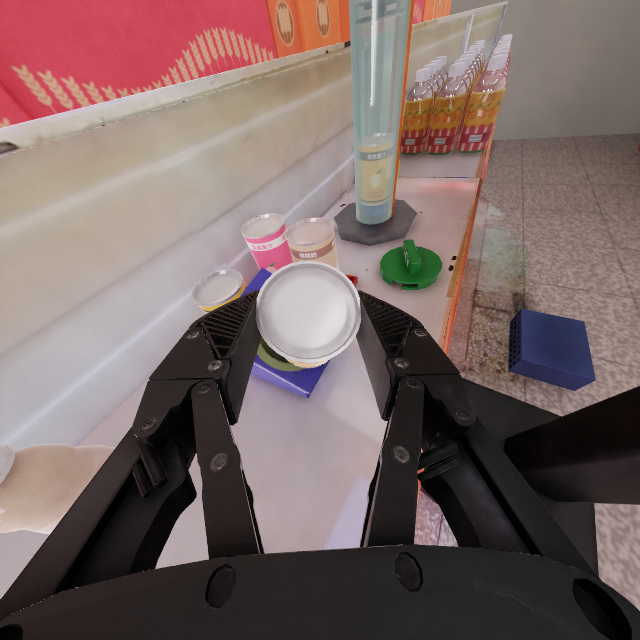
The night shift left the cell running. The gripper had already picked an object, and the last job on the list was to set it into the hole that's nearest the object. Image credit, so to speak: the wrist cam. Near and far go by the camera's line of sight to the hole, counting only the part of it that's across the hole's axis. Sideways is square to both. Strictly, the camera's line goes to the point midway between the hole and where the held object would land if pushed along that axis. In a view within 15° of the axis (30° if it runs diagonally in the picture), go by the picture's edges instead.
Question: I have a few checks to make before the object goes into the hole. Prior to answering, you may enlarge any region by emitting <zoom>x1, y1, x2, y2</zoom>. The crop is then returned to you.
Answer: <zoom>230, 260, 420, 450</zoom>
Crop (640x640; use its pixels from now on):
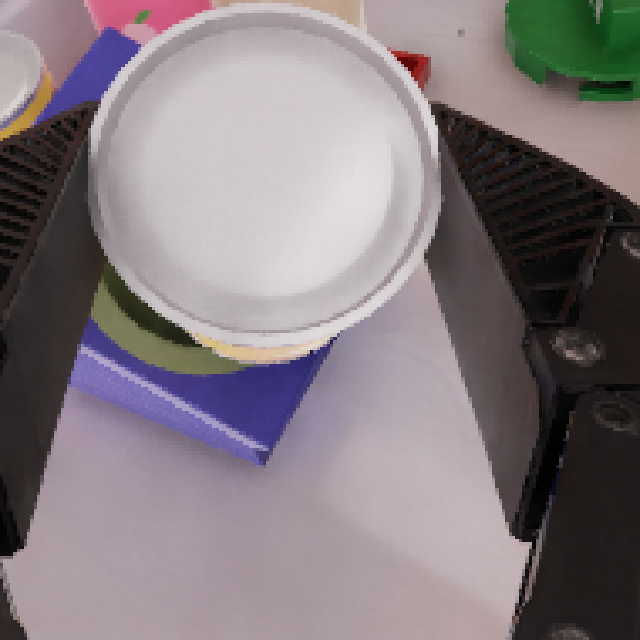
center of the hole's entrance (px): [207, 238]
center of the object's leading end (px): [264, 258]
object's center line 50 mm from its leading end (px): [265, 220]
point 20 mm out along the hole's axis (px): [214, 220]
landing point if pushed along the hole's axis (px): [261, 262]
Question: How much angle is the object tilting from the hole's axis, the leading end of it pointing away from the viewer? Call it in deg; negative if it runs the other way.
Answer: 7
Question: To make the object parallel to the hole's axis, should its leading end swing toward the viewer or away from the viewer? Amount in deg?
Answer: toward, 7°
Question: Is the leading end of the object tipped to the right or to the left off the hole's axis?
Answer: right
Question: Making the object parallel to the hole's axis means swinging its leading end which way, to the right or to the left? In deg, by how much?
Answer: left, 7°
